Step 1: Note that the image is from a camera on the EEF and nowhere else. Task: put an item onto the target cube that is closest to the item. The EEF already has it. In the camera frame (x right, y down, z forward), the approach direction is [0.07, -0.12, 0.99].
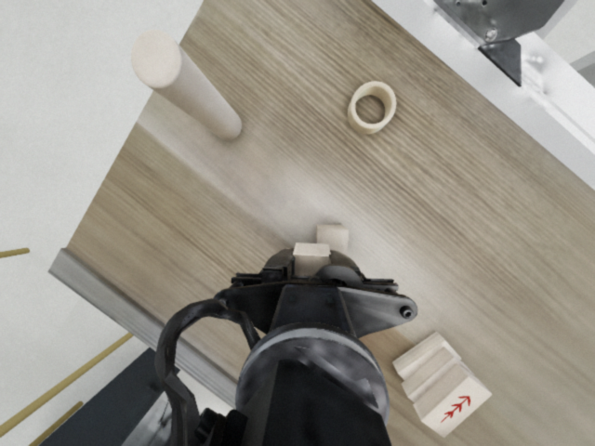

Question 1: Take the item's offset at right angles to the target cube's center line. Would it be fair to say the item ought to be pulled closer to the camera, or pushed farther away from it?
pulled
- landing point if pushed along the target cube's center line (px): (311, 256)
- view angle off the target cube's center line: 15°
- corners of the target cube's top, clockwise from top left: (317, 228), (349, 229), (347, 259), (316, 258)
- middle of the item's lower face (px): (311, 258)
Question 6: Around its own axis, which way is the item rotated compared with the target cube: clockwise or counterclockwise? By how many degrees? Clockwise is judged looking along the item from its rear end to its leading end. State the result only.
0°
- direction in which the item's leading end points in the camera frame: [0.08, -0.20, 0.98]
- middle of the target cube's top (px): (332, 244)
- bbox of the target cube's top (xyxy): [316, 228, 349, 259]
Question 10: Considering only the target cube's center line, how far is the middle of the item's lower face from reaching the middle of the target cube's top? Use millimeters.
Hard to tell from this far: probably 4 to 22 mm. A closer look would help.
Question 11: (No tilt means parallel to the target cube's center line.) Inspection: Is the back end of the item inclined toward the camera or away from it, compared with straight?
The back end is inclined 4° away from the camera.
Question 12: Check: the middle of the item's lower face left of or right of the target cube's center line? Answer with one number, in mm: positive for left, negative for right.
+21.5
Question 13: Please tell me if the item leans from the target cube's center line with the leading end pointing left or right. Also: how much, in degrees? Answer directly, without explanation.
right, 2°
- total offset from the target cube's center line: 22.4 mm
